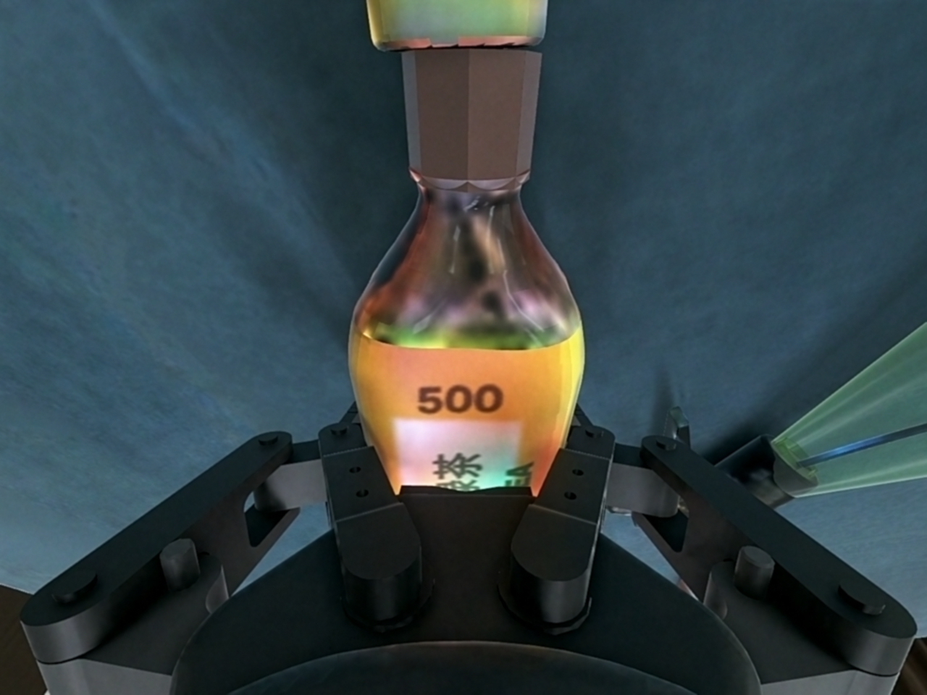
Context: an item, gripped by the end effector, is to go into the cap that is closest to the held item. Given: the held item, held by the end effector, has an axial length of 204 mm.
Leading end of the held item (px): (471, 52)
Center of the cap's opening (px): (458, 48)
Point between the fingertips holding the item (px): (465, 409)
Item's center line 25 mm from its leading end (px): (469, 186)
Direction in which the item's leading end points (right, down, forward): [0.01, -0.81, -0.59]
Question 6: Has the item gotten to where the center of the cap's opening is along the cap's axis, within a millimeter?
Yes
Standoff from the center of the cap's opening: 0.7 mm
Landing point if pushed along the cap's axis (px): (471, 48)
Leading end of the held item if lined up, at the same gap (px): (458, 53)
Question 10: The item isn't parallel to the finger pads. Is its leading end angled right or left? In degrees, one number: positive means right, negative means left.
0
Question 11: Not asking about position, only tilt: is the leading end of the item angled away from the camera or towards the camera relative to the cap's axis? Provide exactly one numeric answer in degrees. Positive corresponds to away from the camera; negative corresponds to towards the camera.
1
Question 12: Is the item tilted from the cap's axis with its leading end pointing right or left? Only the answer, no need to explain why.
Right
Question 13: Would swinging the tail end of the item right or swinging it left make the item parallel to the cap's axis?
Right
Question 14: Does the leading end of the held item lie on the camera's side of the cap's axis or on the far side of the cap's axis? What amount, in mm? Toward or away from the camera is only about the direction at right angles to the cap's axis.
Hard to tell from this view: somewhere between 7.0 mm to the camera's side and 15.0 mm to the far side. I'd look again from closer, or from another side.
